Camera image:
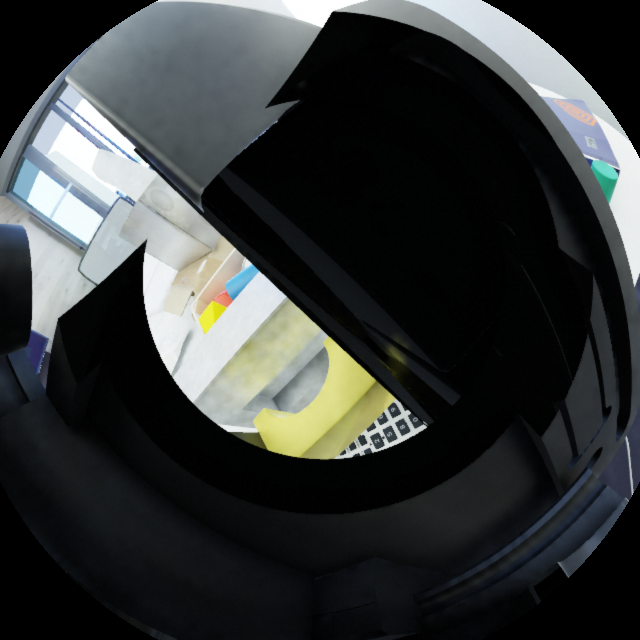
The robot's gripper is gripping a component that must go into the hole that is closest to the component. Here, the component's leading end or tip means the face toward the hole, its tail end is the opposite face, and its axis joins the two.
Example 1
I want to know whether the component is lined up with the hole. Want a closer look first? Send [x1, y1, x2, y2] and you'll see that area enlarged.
[190, 280, 390, 480]
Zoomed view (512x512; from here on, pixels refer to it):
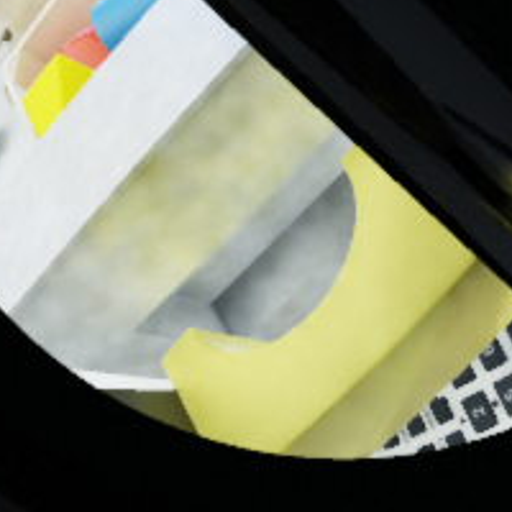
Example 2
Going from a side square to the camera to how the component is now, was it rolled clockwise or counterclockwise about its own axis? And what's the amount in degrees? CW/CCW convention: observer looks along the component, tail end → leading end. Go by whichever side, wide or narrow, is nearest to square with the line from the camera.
22.3° counterclockwise
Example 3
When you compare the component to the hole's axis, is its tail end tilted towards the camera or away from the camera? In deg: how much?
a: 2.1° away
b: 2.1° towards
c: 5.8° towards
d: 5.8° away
c
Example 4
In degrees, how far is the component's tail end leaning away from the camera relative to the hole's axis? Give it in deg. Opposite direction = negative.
-5.8
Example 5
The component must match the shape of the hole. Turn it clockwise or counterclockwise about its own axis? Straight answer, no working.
Clockwise
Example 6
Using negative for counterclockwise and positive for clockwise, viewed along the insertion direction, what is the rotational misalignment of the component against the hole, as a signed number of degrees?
-4.2°
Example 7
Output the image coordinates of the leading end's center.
(310, 265)
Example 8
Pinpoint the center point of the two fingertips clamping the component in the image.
(328, 310)
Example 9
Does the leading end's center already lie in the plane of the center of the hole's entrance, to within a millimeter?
No
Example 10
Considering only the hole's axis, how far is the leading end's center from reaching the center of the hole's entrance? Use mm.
6.5 mm
